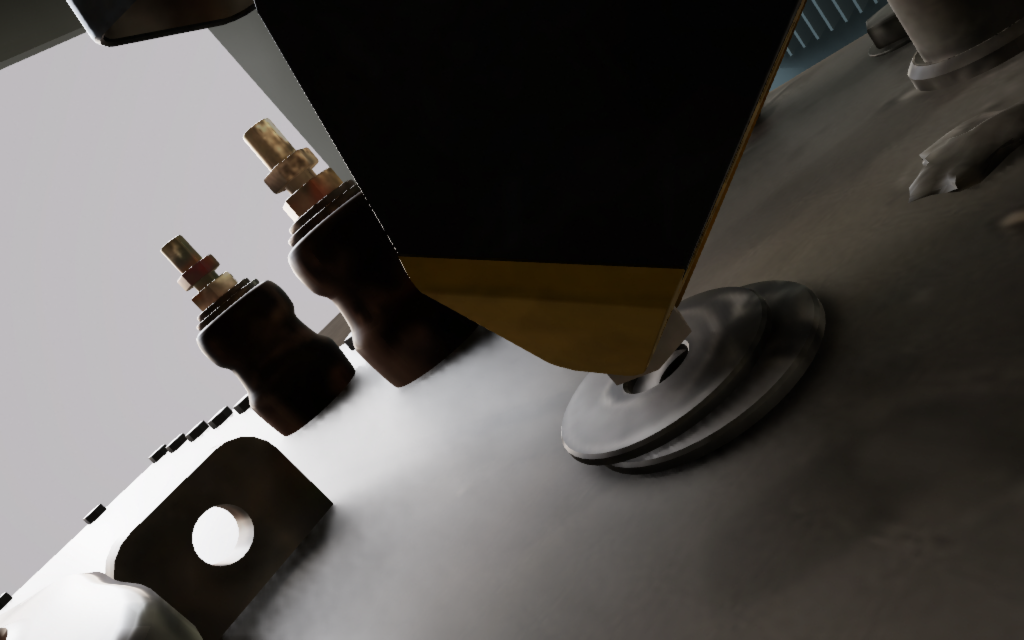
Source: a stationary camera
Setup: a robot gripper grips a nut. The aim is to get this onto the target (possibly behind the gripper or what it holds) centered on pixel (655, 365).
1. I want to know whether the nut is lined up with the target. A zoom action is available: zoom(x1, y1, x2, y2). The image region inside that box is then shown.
zoom(490, 160, 890, 560)
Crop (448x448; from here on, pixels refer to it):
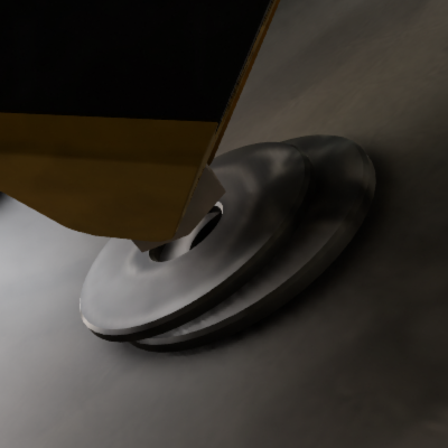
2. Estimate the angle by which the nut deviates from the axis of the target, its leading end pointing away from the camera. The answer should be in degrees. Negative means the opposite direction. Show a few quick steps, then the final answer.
Leading end at [178, 211]
10 mm back along its center line: [138, 163]
If it were straight, that would be at [139, 162]
The difference has a component of 0.6 px towards the camera
At about 2.08 px/mm, that's 0.6 / 2.08 = 0.3 mm
Its rear end leans asin(0.3 / 10) = 2° that way, so its leading end points away from the camera
Answer: 2
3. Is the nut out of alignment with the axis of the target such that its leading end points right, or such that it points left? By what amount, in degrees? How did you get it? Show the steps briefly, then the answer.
Leading end at [178, 211]
10 mm back along its center line: [138, 163]
If it were straight, that would be at [139, 162]
The difference has a component of 1.0 px left
At about 6.75 px/mm, that's 1.0 / 6.75 = 0.1 mm
Its rear end leans asin(0.1 / 10) = 1° that way, so its leading end points right
Answer: 1° right
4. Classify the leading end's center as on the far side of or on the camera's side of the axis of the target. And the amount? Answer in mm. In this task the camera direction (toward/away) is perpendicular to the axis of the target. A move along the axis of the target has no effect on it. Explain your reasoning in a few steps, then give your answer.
Leading end at [178, 211], target at [185, 230]
Gap along the axis ≈ 5.2 mm
Pushed straight on, it lands at [198, 235]
Its miss has a component of 12.4 px towards the camera
Scale that way ≈ 2.63 px/mm
Offset = 12.4 / 2.63 = 4.7 mm
Answer: 4.7 mm to the camera's side
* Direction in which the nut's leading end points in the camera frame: [0.64, 0.72, 0.26]
